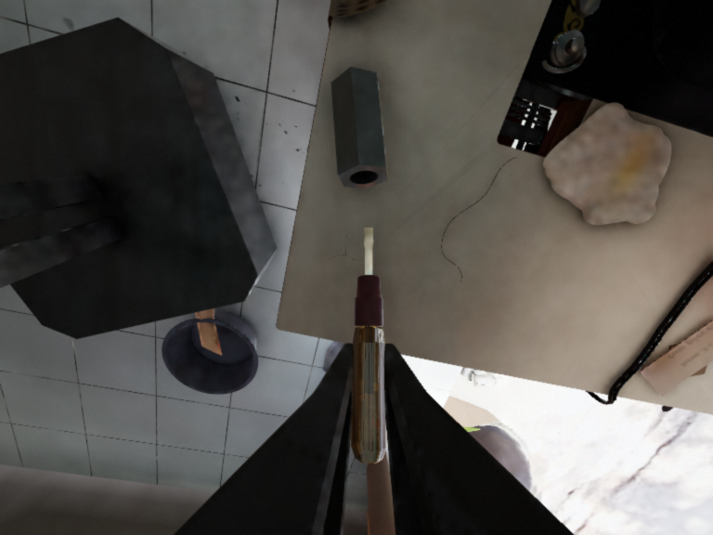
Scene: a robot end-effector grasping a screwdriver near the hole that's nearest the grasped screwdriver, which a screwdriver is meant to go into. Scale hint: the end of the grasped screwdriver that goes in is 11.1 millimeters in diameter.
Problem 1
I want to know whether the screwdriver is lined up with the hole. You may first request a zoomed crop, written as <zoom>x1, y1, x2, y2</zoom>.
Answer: <zoom>270, 120, 450, 300</zoom>
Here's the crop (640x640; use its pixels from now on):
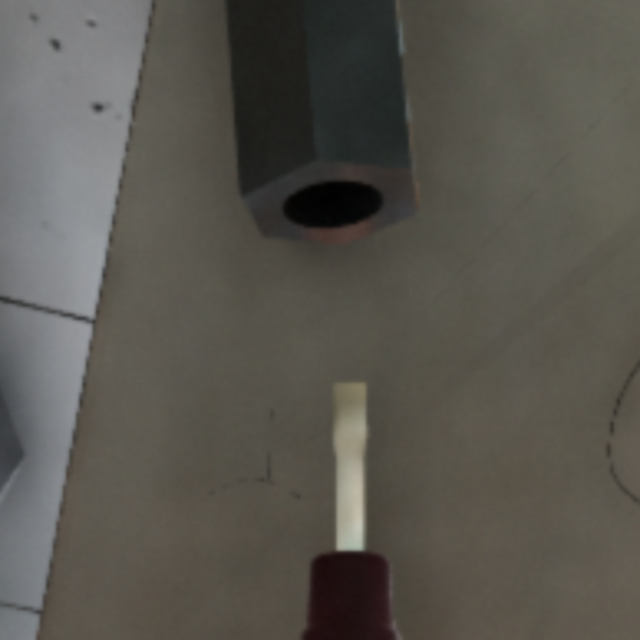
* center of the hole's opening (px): [332, 205]
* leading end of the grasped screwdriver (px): [350, 383]
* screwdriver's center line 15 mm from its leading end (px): [350, 501]
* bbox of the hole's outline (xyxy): [282, 180, 383, 228]
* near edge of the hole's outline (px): [330, 181]
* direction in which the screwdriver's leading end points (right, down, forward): [0.01, -0.96, 0.28]
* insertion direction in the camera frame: [-0.08, -0.98, 0.16]
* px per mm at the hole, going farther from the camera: 3.8
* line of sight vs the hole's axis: 64°
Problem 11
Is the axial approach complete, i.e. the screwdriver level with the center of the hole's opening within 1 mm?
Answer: no
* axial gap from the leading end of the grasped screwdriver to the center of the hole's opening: 21.0 mm
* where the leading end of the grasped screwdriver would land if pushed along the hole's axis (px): [335, 221]
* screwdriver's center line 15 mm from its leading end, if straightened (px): [360, 504]
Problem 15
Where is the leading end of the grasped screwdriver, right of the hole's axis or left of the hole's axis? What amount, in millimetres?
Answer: 0.2 mm right
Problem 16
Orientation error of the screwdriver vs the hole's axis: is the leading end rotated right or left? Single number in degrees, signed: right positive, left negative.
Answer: +5
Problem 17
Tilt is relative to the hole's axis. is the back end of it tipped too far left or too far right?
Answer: left
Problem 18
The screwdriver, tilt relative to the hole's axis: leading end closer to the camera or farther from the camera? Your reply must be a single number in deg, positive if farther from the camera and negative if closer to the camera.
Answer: +8
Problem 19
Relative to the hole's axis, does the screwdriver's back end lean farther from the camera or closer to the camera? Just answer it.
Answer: closer
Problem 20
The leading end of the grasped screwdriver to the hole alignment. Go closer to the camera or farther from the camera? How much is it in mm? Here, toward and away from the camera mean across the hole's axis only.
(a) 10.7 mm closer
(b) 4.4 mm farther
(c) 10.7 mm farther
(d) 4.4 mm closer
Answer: d
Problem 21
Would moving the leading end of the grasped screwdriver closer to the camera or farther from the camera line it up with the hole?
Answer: closer
